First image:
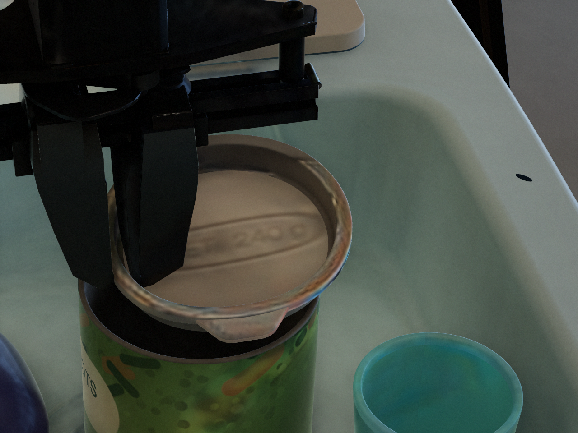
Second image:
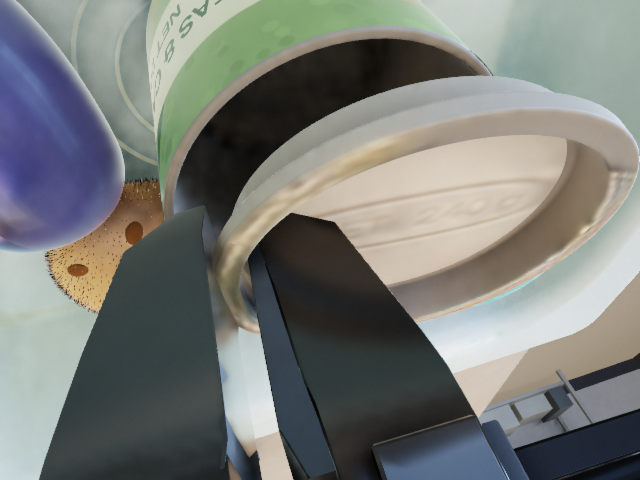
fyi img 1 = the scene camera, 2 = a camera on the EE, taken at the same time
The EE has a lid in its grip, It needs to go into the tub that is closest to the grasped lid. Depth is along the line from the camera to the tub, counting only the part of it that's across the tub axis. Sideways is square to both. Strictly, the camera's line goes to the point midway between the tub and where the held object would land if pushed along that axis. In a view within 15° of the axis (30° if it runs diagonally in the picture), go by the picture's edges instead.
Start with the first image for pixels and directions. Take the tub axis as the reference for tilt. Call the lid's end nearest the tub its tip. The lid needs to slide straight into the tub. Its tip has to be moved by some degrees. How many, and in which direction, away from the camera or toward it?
10 degrees, toward the camera.
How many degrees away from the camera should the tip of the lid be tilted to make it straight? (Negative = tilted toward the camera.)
-10°
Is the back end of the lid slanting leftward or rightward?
It slants leftward.
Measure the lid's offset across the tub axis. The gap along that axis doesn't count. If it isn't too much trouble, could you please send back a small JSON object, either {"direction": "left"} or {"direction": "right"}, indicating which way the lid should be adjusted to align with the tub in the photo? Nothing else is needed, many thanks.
{"direction": "left"}
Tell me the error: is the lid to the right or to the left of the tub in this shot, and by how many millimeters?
To the right, 6 millimeters
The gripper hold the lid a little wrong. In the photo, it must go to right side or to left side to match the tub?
Left side
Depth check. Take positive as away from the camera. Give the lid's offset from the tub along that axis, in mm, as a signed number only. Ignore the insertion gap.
+3
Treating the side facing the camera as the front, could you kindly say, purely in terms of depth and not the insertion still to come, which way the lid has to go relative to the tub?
Toward the front
